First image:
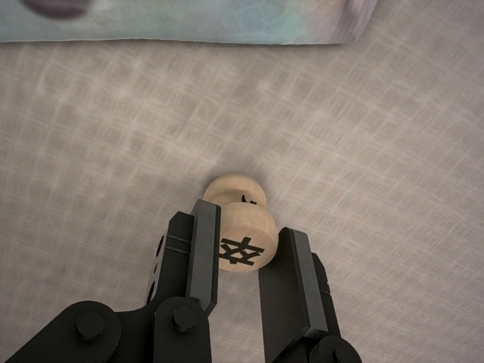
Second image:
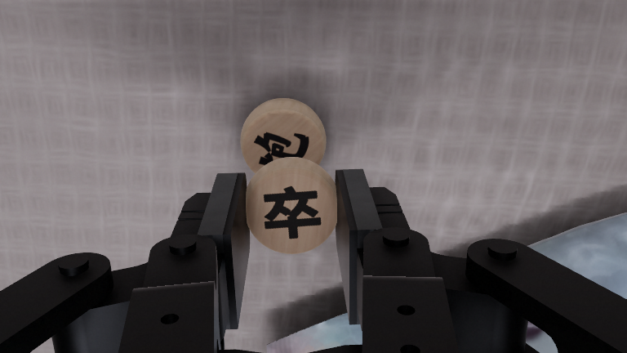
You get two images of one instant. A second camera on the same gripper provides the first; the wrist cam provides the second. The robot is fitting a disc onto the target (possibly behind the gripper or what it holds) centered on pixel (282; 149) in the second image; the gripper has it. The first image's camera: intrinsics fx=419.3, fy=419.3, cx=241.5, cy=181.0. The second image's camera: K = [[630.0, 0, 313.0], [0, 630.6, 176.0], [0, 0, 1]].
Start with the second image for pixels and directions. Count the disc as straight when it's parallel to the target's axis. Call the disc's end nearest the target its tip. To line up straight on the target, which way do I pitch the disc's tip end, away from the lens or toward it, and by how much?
Toward the lens, 10°
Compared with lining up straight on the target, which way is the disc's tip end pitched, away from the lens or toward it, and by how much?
Away from the lens, 10°
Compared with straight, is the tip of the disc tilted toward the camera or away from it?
The tip is tilted 10° away from the camera.
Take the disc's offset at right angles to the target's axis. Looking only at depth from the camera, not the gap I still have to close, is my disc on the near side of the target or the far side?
It's on the far side.
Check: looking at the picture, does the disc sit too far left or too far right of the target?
Too far right
